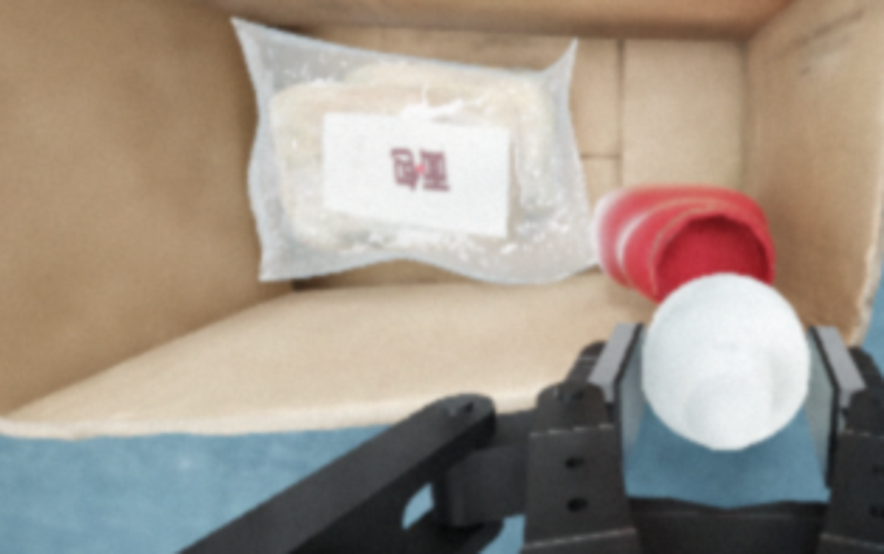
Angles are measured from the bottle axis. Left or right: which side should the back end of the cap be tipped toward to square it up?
Right

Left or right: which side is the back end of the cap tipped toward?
Left

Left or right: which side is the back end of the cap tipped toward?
Left

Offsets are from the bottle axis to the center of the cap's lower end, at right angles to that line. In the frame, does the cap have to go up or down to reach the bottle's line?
It has to go up in the frame.

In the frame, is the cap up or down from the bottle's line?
It's down from the line in the frame.

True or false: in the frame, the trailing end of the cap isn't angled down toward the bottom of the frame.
False
